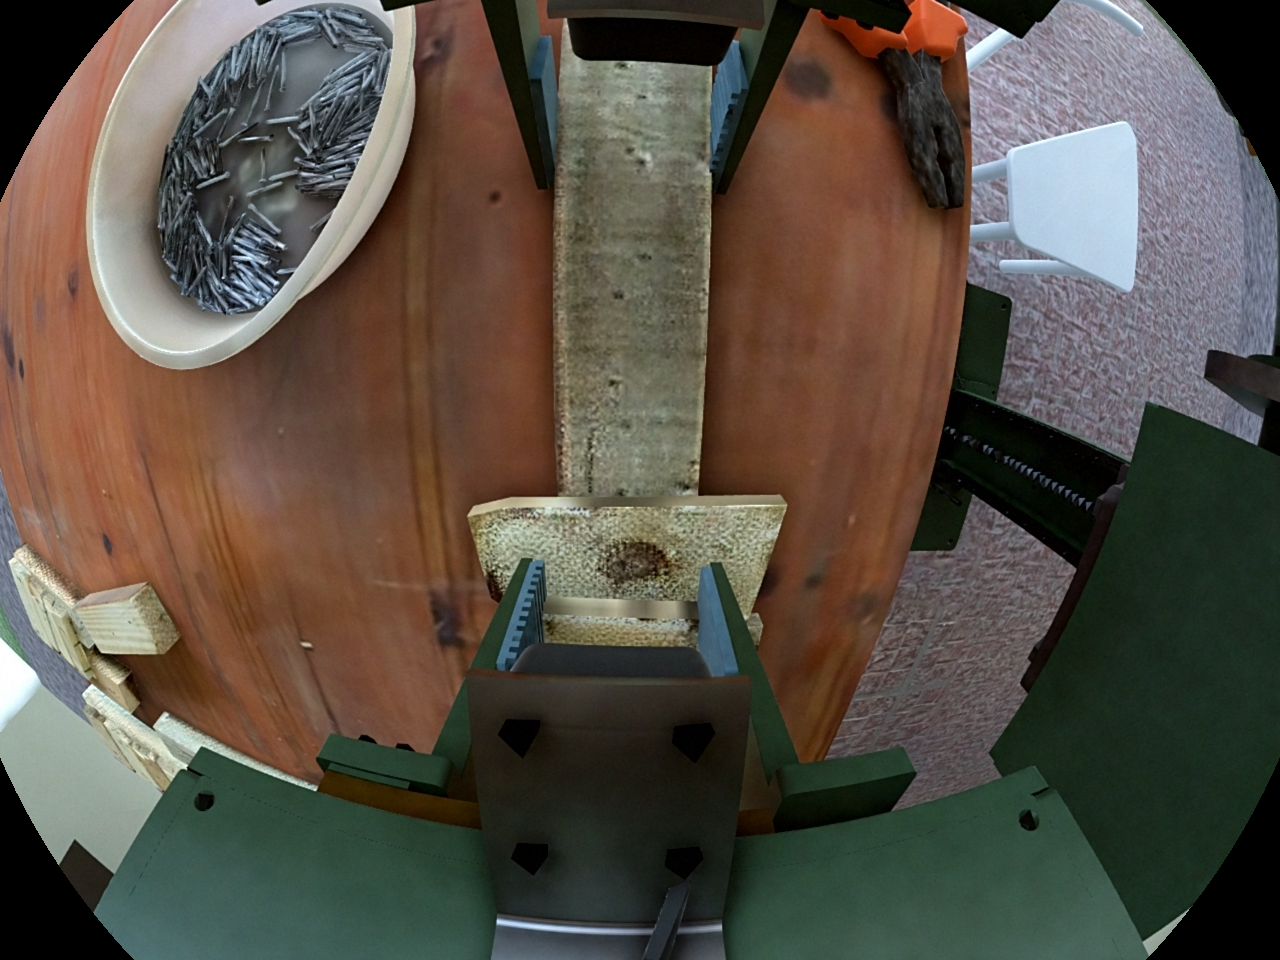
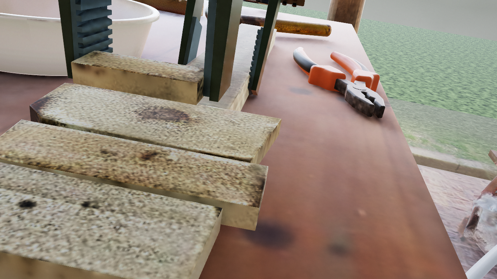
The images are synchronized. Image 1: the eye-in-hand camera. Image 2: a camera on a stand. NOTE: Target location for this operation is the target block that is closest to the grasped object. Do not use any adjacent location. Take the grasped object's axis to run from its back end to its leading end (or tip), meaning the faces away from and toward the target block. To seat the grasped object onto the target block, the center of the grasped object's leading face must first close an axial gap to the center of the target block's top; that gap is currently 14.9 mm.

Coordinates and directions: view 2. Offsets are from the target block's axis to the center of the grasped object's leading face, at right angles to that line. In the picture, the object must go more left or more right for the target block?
More right
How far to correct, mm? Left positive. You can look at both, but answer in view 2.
-5.4 mm
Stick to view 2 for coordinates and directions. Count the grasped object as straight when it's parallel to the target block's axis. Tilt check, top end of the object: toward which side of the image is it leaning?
Left
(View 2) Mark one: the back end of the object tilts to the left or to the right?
left
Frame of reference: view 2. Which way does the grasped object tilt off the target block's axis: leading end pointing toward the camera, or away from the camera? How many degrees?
5 degrees away
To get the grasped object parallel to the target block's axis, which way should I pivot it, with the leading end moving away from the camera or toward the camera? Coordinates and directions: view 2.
Toward
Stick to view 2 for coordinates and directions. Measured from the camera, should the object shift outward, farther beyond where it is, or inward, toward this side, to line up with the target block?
Outward
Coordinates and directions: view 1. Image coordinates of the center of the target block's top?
[627, 572]
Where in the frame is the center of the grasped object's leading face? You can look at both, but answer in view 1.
[619, 617]
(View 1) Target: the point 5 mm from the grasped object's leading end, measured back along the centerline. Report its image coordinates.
[619, 628]
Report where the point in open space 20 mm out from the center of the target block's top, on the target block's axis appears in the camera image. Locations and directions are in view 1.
[629, 607]
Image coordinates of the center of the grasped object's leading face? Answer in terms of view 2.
[143, 87]
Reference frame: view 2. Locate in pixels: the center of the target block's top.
[155, 116]
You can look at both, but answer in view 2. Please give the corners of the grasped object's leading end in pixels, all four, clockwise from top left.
[73, 83], [95, 70], [209, 90], [197, 105]
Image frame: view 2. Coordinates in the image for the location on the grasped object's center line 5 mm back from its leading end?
[143, 75]
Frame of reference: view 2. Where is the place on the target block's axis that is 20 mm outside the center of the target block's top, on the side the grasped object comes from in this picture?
[157, 71]
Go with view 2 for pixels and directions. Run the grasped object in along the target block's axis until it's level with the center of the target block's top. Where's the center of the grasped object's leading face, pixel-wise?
[142, 121]
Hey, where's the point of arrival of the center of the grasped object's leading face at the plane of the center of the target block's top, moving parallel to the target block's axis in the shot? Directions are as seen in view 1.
[619, 592]
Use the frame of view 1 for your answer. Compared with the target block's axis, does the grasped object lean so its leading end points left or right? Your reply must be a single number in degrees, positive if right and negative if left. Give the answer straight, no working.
+1
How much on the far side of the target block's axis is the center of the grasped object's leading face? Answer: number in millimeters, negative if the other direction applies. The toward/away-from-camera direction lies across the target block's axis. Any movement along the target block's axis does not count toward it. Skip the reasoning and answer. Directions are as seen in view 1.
+7.9
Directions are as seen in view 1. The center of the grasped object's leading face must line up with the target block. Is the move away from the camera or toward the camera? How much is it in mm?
7.9 mm toward
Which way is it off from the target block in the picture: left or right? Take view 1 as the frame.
Left
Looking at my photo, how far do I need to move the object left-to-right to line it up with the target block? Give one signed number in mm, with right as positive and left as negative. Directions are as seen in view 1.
+2.9 mm
